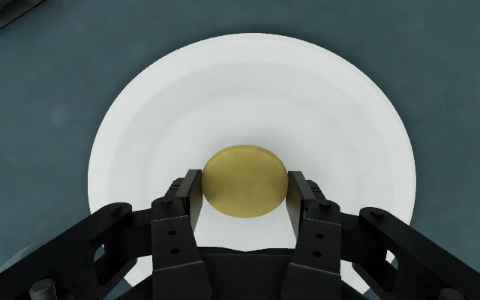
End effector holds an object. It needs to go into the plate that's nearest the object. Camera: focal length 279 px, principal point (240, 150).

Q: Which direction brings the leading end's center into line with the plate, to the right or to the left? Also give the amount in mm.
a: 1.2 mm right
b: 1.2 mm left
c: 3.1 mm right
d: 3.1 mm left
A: c
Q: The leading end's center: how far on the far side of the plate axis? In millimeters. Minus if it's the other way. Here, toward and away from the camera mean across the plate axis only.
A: -22.7
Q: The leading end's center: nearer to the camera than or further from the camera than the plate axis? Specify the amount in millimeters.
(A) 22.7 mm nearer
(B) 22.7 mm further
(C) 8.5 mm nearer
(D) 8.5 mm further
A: A
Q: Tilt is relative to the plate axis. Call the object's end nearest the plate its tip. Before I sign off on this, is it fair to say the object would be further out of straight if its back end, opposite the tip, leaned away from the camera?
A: Yes
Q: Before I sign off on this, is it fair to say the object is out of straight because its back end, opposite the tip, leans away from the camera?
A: Yes
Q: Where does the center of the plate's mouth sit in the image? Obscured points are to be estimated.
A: (251, 209)
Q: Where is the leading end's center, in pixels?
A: (244, 180)
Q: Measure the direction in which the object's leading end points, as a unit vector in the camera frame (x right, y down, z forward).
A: [0.02, -0.52, 0.85]
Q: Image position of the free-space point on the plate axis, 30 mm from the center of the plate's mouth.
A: (252, 237)
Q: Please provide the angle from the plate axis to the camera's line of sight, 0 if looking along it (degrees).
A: 28.7
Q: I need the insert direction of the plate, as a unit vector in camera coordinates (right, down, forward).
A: [0.01, -0.29, 0.96]
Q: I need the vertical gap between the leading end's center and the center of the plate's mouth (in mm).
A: 7.5
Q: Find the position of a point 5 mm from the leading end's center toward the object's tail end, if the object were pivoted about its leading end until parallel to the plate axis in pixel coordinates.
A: (244, 184)
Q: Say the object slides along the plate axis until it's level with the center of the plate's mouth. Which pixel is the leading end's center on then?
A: (244, 175)
